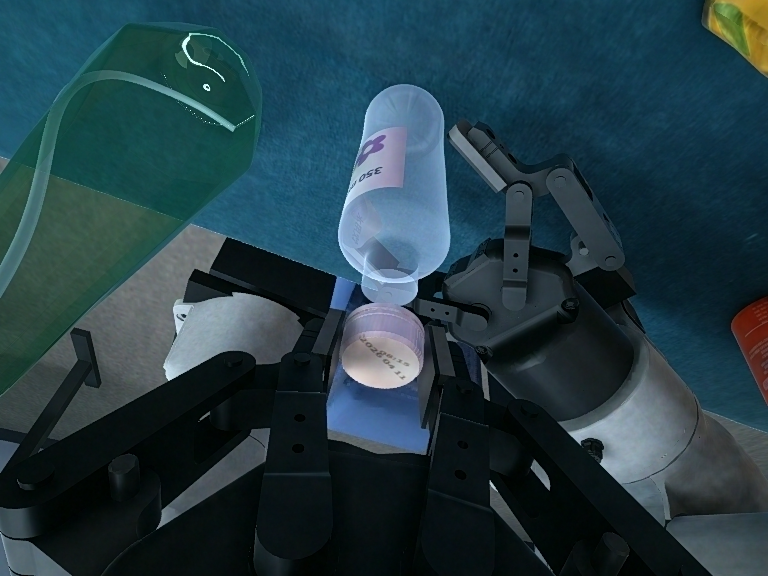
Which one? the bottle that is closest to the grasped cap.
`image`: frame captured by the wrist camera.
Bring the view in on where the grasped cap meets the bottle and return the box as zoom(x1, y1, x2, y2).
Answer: zoom(310, 240, 470, 400)
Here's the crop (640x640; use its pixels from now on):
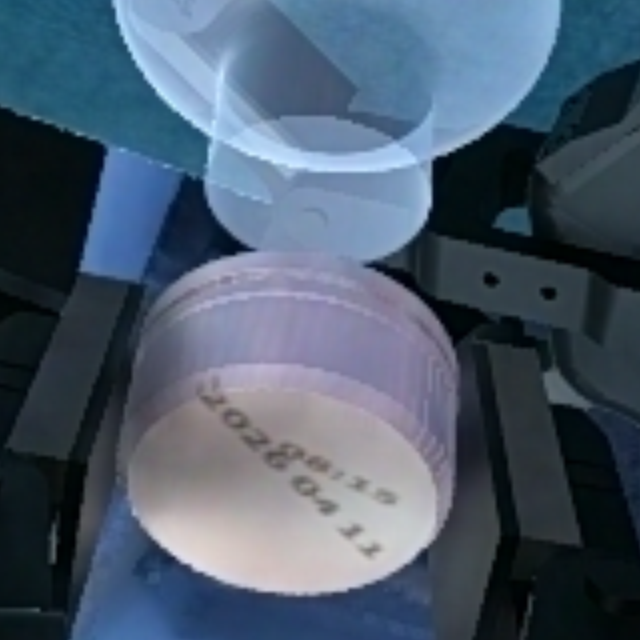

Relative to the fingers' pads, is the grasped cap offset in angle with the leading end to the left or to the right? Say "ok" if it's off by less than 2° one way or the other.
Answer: ok

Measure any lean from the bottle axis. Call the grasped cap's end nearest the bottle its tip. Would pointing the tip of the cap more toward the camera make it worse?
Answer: No

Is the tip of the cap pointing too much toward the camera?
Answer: No

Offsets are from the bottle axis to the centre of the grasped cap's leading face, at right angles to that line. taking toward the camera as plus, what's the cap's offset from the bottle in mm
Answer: -2 mm

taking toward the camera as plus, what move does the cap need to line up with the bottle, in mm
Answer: +2 mm
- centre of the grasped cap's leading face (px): (296, 369)
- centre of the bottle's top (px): (317, 195)
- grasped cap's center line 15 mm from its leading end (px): (281, 482)
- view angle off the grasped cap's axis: 46°
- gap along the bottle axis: 0.022 m
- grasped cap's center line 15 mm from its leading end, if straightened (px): (282, 497)
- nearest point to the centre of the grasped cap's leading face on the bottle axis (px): (298, 360)
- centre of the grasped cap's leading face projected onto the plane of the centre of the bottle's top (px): (315, 204)
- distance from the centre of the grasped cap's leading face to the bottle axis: 0.002 m
